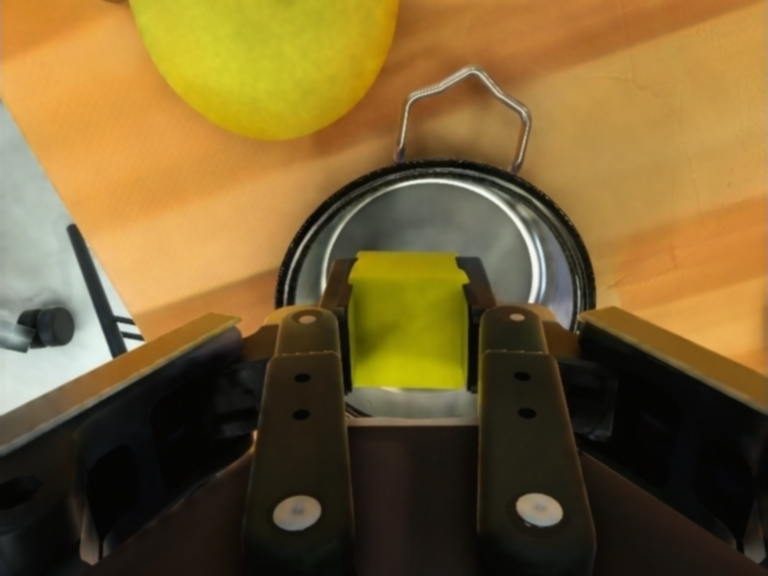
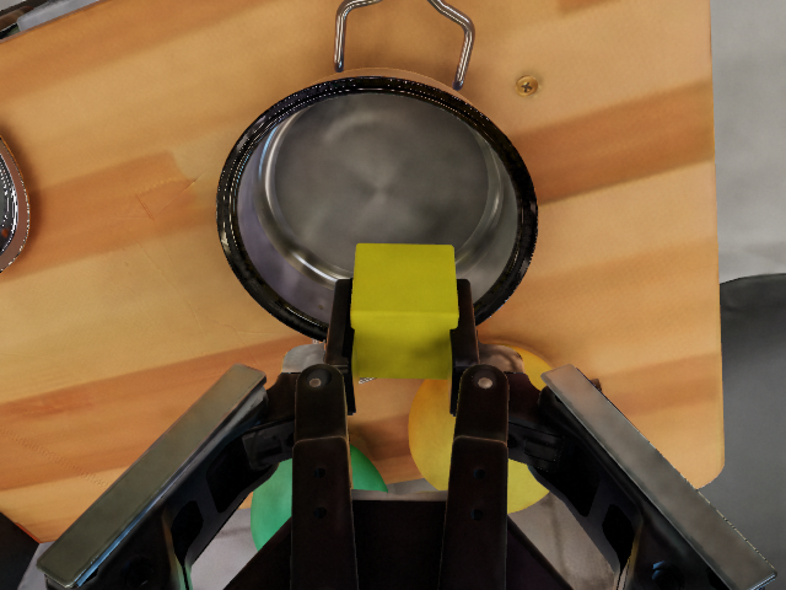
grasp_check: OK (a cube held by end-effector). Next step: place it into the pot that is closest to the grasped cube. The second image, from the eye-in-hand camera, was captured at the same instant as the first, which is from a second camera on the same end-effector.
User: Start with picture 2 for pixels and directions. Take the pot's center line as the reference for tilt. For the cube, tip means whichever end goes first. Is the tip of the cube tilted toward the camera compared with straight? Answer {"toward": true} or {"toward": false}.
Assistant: {"toward": true}

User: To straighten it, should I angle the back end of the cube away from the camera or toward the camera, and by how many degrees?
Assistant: Toward the camera, 7 degrees

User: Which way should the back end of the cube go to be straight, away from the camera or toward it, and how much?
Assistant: Toward the camera, 7 degrees.

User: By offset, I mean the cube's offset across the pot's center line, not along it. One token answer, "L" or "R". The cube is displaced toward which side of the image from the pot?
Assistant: R

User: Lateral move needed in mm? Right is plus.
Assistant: -10 mm

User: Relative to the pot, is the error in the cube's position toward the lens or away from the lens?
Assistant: Away from the lens

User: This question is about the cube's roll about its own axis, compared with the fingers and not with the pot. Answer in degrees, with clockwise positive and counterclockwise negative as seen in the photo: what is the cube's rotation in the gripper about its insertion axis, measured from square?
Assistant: +2°

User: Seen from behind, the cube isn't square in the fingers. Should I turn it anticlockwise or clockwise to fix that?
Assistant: anticlockwise

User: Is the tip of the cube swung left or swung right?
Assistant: It's swung left.

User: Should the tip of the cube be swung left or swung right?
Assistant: It should be swung right.

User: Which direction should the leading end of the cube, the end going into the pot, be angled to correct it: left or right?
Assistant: right
